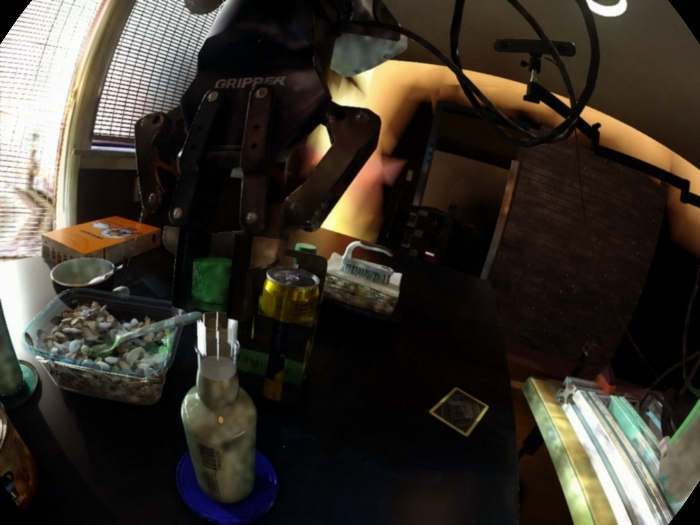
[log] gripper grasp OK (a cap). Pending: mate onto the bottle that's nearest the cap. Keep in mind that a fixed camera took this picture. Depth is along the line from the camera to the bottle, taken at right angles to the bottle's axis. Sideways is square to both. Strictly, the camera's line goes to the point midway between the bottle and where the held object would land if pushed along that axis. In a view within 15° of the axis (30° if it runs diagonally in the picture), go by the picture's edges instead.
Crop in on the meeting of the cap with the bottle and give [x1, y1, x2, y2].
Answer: [140, 250, 270, 380]
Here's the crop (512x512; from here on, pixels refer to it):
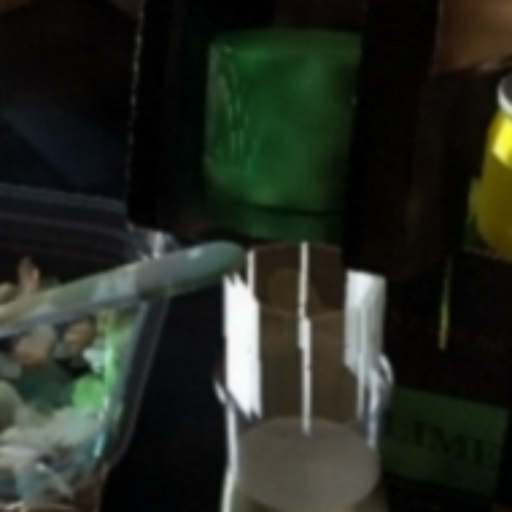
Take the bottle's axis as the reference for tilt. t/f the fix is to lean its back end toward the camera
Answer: true
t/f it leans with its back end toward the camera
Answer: false
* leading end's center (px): (305, 211)
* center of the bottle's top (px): (305, 278)
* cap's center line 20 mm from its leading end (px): (311, 50)
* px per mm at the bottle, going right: 7.7
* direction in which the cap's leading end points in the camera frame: [-0.12, 0.99, 0.11]
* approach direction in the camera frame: [-0.22, 0.94, 0.25]
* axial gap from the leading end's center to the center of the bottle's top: 9.1 mm
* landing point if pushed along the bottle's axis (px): (302, 276)
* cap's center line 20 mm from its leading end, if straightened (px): (315, 58)
